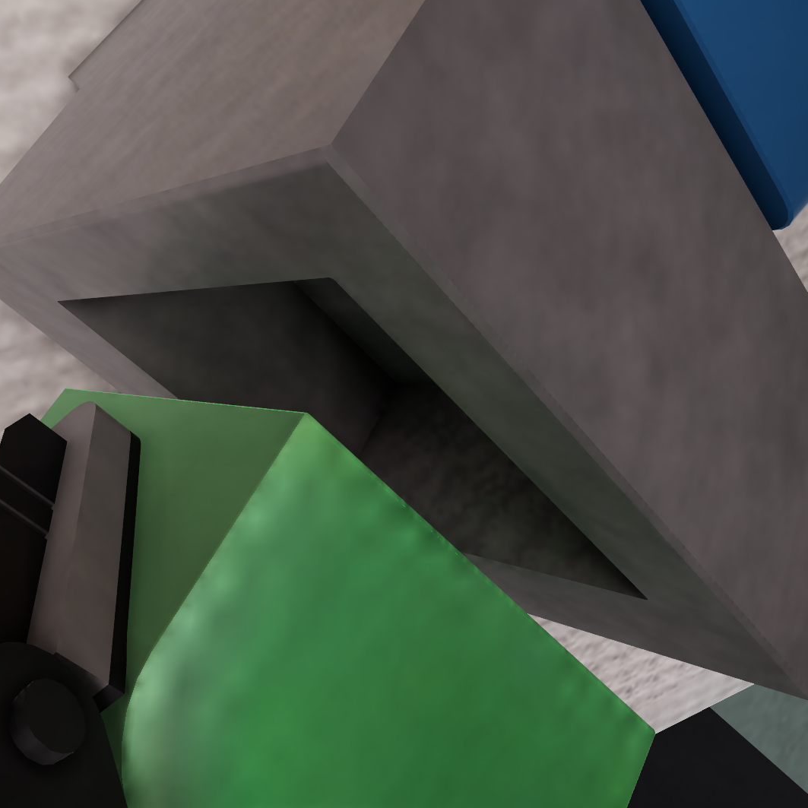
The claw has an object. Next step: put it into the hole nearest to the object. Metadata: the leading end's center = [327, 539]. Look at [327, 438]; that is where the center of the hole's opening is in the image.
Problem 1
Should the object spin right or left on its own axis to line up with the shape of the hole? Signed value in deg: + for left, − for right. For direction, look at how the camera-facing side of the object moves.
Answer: -3
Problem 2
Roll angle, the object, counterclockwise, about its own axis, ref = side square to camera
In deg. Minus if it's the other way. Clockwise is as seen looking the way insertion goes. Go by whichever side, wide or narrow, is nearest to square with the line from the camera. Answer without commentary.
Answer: -35
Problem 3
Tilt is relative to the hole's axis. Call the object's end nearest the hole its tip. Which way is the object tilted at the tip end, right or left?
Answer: Right
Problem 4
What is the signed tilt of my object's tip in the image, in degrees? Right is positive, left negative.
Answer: 3°
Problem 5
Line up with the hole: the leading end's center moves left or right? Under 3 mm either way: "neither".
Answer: Left
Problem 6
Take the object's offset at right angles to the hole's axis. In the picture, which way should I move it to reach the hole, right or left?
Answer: left
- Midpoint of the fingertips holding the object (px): [258, 623]
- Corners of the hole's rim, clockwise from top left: [56, 301], [331, 277], [649, 600], [325, 516]
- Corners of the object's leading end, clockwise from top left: [65, 386], [307, 410], [658, 731], [337, 602]
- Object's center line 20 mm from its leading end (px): [244, 680]
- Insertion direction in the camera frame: [0.47, -0.79, 0.39]
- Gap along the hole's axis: 11.8 mm
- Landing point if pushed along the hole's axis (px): [368, 462]
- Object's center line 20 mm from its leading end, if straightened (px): [251, 685]
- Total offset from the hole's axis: 6.5 mm
